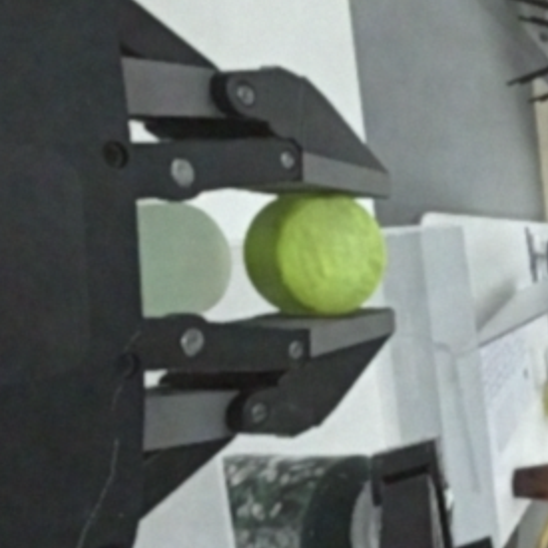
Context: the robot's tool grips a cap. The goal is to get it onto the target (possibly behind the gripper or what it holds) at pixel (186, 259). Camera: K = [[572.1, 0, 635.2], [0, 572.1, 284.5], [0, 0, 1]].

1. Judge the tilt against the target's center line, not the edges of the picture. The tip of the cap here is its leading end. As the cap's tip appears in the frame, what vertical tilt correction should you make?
Tip tilted down

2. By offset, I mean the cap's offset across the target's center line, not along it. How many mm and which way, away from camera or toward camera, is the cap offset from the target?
15 mm away from the camera.

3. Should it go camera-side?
Yes.

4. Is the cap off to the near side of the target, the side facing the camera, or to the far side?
far

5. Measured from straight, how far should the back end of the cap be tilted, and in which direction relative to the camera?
22°, away from the camera

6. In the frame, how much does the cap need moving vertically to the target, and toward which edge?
1 mm, toward the top edge

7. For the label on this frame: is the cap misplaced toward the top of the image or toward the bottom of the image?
Bottom
